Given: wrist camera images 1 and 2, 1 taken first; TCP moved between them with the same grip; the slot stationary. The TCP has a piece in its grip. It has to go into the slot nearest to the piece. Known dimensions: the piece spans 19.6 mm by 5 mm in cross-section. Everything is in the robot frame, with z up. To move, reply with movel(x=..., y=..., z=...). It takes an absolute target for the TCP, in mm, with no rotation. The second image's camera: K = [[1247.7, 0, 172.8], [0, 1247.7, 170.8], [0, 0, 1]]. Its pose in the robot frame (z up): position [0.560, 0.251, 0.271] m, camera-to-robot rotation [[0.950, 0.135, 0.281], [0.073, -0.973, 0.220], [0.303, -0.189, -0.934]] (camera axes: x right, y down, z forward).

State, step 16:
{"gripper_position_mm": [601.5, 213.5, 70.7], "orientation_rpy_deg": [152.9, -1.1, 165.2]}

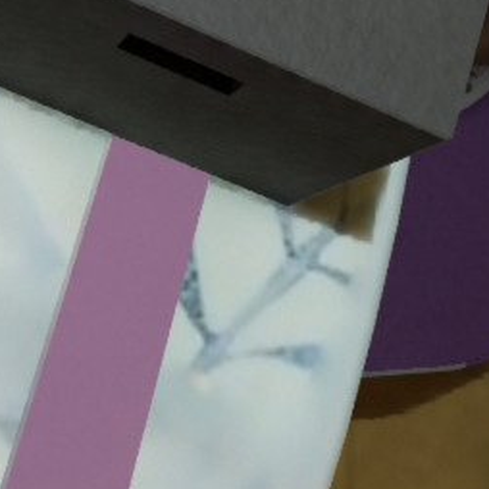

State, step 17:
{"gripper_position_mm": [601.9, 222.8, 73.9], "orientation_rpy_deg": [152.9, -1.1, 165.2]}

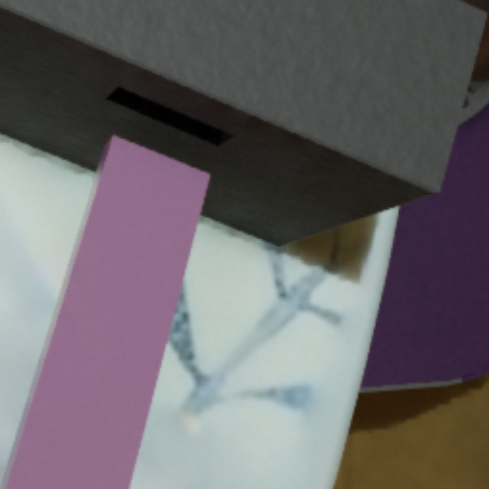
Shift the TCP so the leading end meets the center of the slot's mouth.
movel(x=603.7, y=231.3, z=73.5)
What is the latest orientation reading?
[152.9, -1.1, 165.2]
